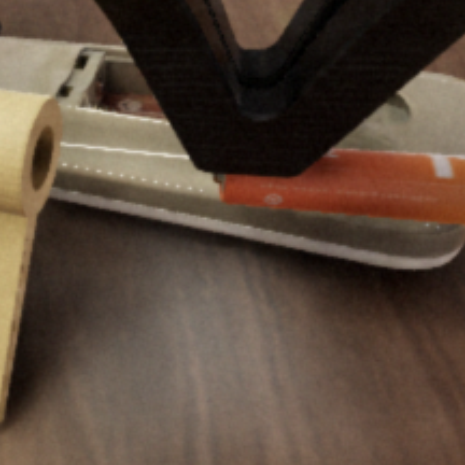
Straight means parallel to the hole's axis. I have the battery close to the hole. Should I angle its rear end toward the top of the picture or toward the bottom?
Bottom

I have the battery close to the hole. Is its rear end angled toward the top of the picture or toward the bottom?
Top

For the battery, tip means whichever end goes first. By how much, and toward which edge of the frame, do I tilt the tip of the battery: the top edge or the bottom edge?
6° toward the top edge

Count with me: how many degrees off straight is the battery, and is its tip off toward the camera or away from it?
10 degrees, toward the camera.

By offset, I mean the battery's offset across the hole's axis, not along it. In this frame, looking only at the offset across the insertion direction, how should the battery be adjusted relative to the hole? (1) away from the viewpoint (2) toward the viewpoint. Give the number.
2

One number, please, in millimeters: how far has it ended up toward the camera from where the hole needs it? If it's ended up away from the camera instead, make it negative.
-2.4 mm

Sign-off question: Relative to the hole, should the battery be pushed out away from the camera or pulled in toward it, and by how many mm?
In toward the camera, 2.4 mm

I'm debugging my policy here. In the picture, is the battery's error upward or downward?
Upward
